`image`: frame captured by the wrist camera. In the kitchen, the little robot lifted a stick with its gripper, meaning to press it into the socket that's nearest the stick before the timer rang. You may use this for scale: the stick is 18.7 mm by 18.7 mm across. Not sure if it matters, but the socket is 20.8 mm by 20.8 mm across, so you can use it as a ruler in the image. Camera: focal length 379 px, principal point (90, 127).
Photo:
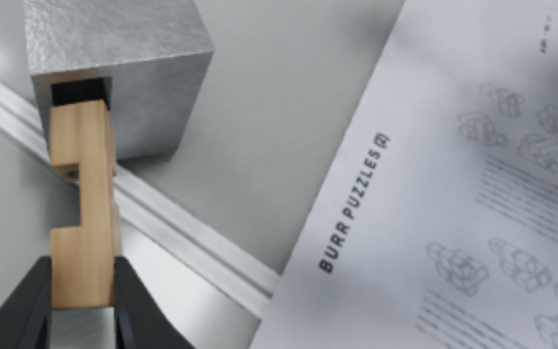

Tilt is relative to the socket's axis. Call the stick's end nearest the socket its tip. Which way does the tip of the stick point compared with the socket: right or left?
Right
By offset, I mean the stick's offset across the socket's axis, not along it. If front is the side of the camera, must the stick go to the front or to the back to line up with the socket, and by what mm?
To the front, 5.2 mm.
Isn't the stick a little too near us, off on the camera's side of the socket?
No
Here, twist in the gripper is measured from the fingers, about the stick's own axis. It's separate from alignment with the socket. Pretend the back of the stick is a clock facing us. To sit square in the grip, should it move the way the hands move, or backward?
It should move the way the hands move, 13°.
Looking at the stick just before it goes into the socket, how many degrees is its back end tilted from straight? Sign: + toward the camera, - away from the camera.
-6°
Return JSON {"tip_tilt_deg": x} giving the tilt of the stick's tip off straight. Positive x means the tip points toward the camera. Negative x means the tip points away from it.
{"tip_tilt_deg": 6}
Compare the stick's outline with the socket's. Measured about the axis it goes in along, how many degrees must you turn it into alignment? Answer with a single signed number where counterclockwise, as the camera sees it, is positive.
-13 degrees
